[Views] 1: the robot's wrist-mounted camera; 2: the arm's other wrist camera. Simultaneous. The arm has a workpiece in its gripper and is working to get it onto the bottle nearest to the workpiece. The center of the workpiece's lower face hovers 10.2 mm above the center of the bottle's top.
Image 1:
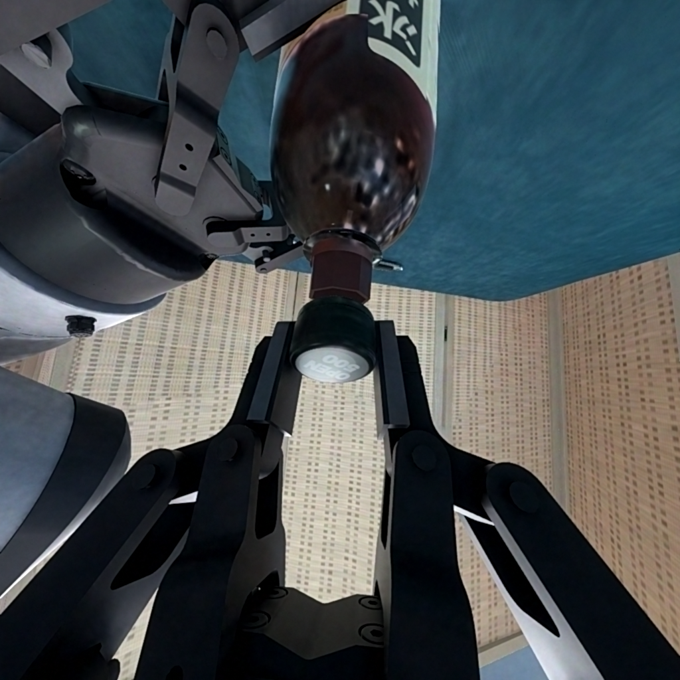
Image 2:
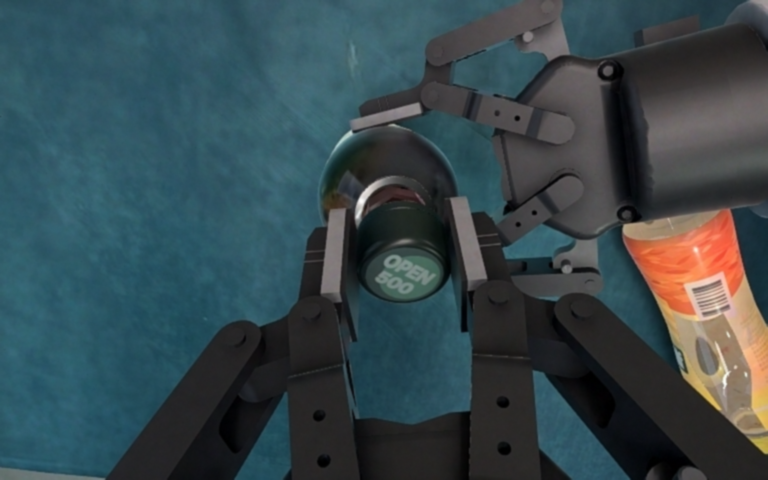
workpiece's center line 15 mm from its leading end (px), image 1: (333, 357)

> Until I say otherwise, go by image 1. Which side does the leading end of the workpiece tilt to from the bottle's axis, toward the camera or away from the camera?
away
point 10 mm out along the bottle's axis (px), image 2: (400, 234)
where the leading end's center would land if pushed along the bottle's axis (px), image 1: (337, 298)
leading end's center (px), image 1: (335, 323)
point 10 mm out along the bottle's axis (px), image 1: (336, 323)
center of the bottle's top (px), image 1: (338, 298)
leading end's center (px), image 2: (401, 234)
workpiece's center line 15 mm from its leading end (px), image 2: (403, 266)
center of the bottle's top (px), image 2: (397, 227)
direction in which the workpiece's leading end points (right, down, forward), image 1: [0.05, -0.82, 0.57]
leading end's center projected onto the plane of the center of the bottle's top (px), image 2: (398, 227)

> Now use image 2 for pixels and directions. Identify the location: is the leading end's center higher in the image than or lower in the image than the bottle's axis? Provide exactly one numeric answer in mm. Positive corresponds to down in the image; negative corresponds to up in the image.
+0.2

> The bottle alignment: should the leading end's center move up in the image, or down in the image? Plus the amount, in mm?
up, 0.2 mm
